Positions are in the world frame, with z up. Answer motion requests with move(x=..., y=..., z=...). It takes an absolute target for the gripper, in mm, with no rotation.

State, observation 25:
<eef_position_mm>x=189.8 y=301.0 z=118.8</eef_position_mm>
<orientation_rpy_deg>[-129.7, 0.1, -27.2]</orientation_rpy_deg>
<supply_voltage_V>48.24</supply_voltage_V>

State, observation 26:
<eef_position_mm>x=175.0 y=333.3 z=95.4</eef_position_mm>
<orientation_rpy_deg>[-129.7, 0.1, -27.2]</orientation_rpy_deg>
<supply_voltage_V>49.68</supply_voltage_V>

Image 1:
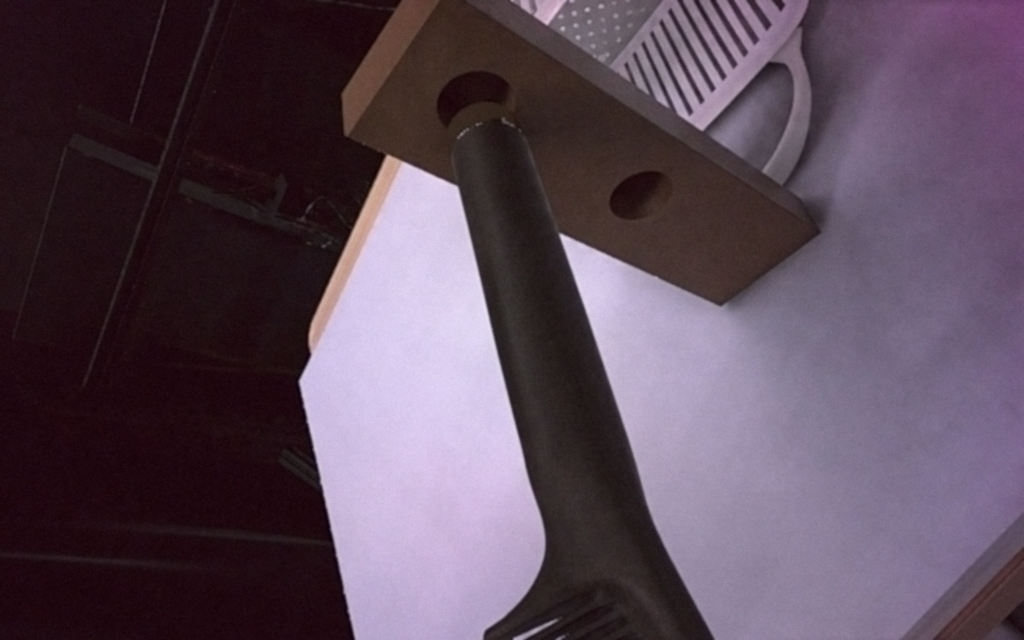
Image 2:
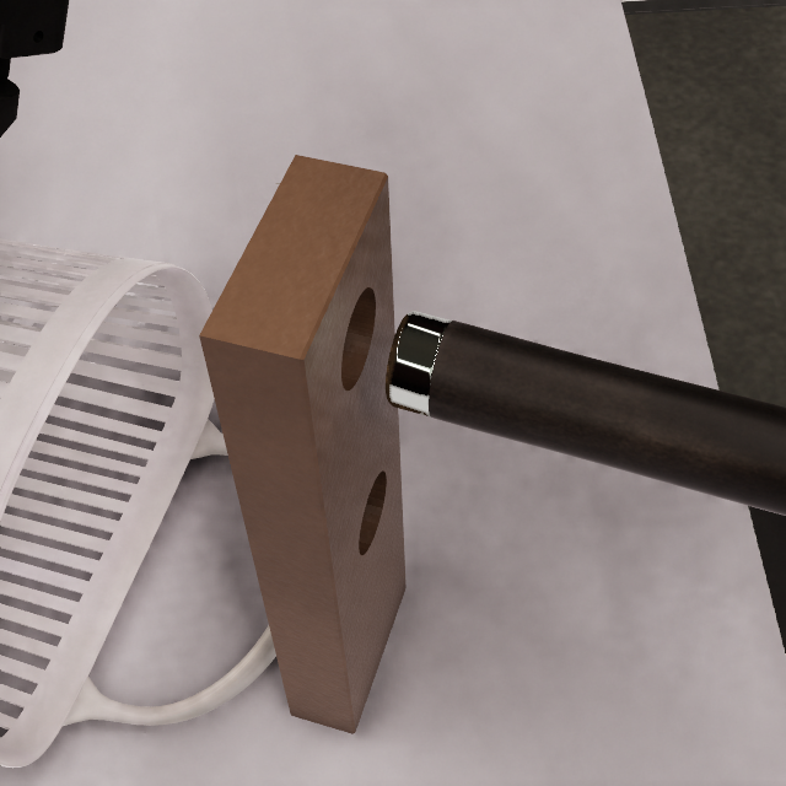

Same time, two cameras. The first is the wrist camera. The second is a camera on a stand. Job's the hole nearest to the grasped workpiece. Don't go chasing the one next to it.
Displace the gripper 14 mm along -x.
move(x=161.0, y=333.3, z=95.4)
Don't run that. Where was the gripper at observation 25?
x=189.8 y=301.0 z=118.8
